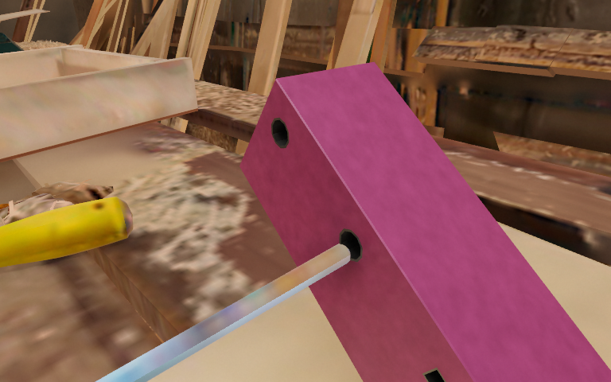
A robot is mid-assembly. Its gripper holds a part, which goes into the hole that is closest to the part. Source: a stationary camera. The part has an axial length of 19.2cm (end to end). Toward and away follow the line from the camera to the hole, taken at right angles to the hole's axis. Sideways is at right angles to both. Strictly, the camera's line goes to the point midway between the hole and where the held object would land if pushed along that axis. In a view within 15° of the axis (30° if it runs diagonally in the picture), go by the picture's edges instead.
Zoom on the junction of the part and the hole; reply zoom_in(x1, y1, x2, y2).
zoom_in(260, 190, 380, 310)
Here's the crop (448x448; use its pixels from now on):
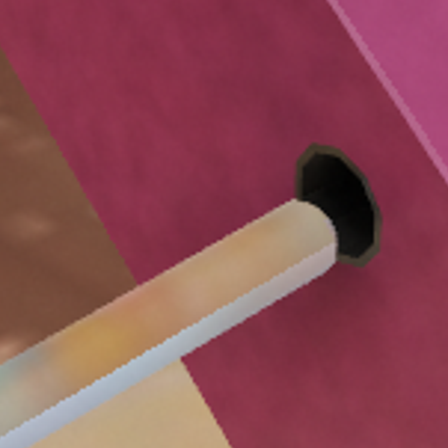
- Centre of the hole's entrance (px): [337, 205]
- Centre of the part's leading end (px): [324, 226]
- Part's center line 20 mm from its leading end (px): [135, 336]
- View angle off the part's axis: 59°
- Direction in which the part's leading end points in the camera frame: [0.79, -0.36, 0.50]
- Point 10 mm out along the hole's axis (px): [245, 246]
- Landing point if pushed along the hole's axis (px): [335, 221]
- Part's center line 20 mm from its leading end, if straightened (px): [132, 314]
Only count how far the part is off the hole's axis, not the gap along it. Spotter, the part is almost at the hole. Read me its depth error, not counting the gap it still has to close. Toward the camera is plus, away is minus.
-1.1 mm
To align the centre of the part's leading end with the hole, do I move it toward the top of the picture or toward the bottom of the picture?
Up
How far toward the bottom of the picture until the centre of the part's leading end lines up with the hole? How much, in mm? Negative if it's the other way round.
-1.2
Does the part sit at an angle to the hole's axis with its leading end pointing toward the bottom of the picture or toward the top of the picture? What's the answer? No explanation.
Up
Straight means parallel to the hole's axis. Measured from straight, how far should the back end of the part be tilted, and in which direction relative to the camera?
4°, toward the camera
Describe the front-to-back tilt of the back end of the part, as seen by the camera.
Leaning away from the camera
